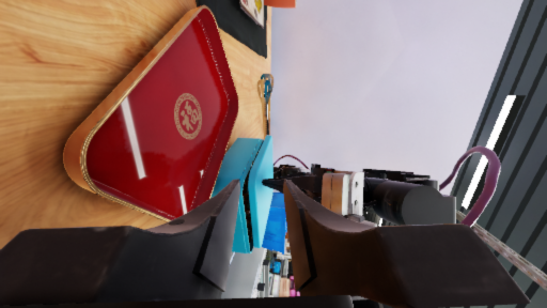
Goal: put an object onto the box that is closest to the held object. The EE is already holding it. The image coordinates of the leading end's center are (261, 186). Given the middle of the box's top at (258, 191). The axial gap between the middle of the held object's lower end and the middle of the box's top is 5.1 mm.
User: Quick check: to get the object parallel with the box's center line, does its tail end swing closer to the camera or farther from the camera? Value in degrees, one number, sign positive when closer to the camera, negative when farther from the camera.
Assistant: 0
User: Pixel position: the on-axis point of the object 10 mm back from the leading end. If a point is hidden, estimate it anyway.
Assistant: (266, 187)
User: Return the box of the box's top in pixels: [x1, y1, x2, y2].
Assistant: [241, 136, 266, 258]
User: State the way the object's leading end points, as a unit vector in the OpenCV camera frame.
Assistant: [-0.99, -0.06, 0.13]
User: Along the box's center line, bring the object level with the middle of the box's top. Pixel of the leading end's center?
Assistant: (259, 186)
